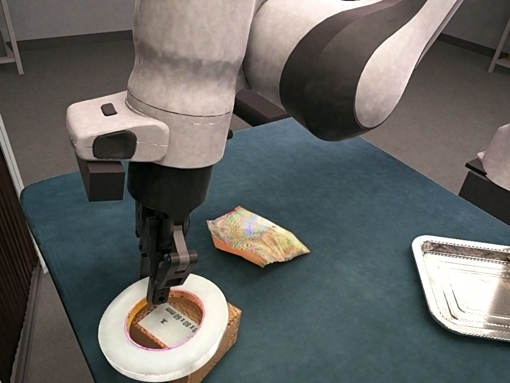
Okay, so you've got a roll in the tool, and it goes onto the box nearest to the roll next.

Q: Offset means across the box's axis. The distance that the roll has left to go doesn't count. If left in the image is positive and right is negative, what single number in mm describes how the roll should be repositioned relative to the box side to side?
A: -10 mm

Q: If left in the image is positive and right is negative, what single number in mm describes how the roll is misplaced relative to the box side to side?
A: +10 mm

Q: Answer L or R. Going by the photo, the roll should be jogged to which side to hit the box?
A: R

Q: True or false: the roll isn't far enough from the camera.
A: True

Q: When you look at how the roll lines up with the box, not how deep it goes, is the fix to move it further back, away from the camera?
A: Yes

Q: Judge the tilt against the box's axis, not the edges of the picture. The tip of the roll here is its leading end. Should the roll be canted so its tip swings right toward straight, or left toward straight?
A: Left

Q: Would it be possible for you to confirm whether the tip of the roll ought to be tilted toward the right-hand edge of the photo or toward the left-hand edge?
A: It ought to be tilted toward the left-hand edge.
